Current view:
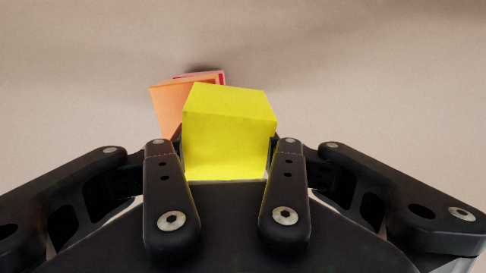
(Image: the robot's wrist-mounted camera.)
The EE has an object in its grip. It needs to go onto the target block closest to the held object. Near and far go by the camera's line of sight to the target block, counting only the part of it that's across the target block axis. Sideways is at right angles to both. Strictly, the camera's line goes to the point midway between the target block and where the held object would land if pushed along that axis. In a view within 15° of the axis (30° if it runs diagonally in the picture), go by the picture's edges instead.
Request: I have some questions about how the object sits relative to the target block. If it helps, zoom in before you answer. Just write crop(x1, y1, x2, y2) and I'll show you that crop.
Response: crop(60, 0, 330, 270)
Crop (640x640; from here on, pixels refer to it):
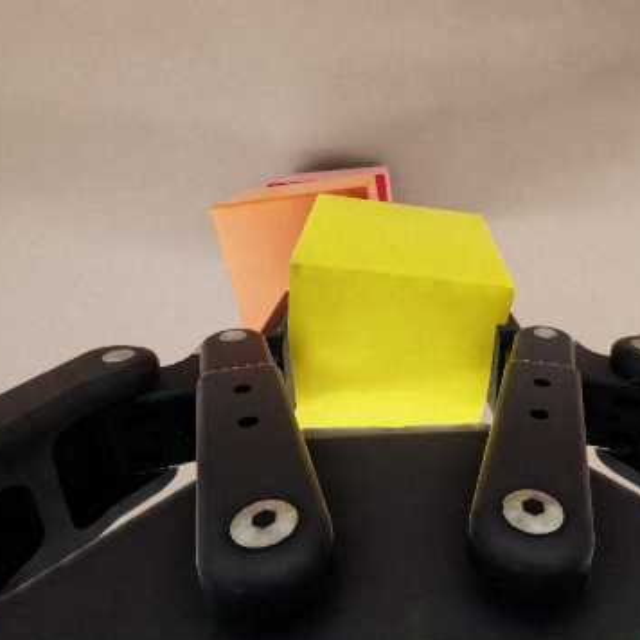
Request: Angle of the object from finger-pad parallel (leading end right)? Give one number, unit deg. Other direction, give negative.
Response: 1
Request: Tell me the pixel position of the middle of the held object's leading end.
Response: (392,277)
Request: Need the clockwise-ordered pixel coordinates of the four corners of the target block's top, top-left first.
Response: (207,206), (367,184), (392,331), (249,351)
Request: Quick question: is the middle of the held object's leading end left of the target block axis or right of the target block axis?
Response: Right
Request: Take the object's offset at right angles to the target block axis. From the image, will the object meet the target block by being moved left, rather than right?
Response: Yes
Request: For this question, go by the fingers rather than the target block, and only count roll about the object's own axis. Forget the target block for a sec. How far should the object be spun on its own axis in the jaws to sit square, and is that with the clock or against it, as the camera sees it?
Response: 7 degrees against the clock
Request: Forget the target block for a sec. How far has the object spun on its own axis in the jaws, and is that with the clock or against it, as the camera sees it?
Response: 7 degrees with the clock
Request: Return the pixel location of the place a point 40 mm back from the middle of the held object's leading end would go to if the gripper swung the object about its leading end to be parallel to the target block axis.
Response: (391,323)
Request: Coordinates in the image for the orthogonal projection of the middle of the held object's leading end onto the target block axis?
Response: (301,278)
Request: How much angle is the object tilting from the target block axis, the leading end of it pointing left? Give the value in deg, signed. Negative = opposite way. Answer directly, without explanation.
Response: 4
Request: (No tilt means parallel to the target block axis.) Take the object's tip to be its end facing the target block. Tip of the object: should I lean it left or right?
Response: Right.
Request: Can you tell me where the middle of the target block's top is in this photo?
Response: (305,272)
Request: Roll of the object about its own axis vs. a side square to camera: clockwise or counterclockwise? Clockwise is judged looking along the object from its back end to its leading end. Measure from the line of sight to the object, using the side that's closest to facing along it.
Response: Clockwise
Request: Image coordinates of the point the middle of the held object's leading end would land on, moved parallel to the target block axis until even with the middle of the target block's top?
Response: (392,272)
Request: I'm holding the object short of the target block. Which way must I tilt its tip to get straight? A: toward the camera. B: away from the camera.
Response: B
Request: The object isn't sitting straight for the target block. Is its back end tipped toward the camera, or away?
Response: Away
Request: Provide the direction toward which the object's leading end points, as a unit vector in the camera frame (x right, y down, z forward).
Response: [-0.07, -0.52, 0.85]
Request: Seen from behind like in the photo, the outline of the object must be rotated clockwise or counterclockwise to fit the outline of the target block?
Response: counterclockwise
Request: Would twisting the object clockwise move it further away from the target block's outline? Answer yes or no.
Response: Yes
